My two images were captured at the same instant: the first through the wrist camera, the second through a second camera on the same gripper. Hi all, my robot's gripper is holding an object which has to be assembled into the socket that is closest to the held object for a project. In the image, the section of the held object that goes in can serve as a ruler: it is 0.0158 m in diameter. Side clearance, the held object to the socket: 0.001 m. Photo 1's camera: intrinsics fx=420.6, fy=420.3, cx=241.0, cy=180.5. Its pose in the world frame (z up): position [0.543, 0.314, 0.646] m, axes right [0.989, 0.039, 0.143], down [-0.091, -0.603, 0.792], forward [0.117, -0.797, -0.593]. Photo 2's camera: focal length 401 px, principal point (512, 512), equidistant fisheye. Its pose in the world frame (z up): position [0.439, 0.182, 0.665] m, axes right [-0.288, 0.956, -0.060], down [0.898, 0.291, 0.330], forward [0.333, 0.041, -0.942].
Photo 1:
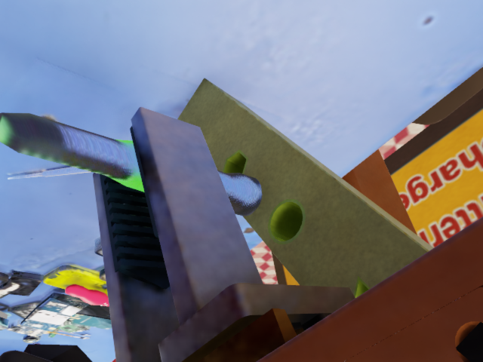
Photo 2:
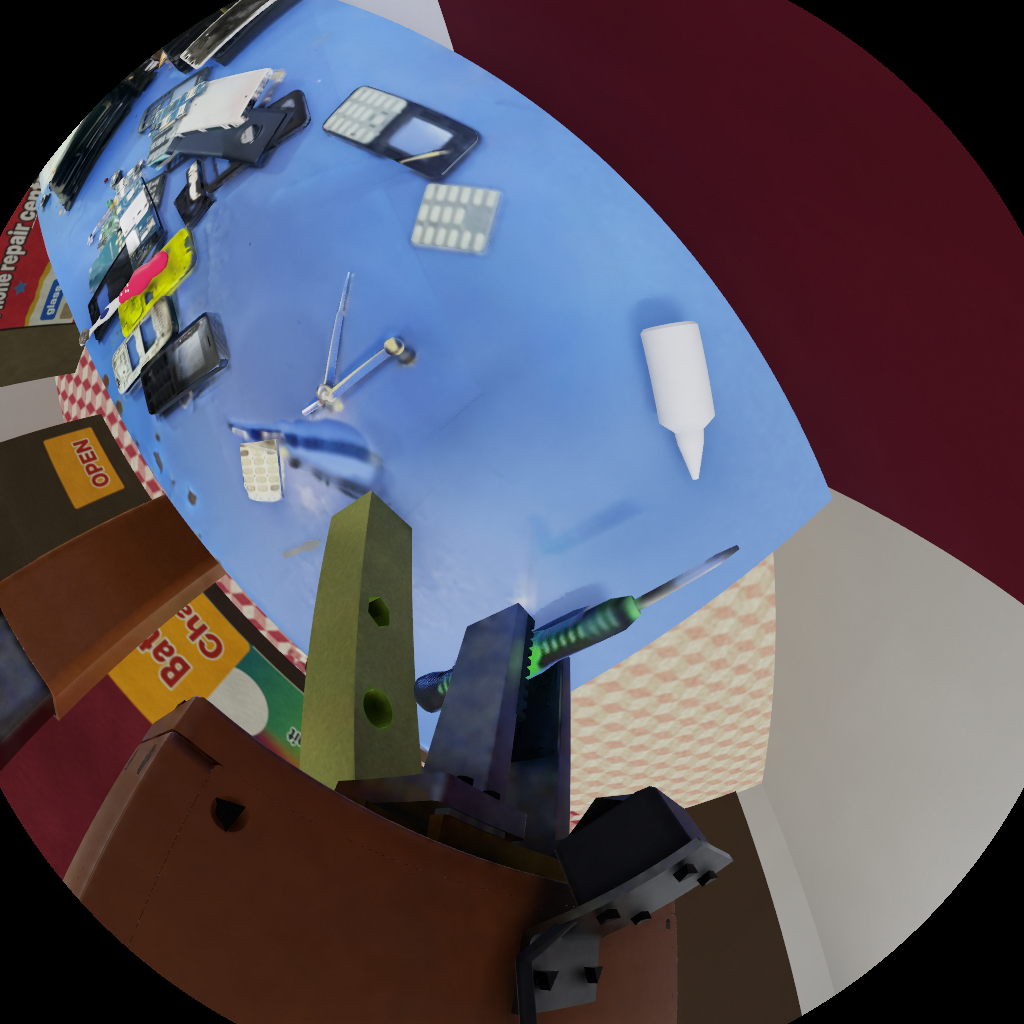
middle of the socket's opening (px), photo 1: (286, 221)
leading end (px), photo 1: (252, 197)
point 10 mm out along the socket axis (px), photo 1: (271, 214)
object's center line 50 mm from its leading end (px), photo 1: (141, 166)
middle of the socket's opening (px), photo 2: (378, 708)
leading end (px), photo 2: (423, 696)
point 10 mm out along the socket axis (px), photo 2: (395, 703)
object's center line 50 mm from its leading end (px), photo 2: (524, 656)
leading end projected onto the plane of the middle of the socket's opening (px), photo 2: (382, 708)
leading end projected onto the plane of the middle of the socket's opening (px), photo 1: (288, 215)
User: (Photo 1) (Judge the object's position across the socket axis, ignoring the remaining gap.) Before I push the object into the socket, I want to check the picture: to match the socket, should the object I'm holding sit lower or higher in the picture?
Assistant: lower
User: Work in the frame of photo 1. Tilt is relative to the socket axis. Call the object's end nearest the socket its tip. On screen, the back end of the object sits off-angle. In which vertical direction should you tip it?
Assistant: Up
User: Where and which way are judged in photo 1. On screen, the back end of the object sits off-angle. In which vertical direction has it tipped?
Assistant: Down
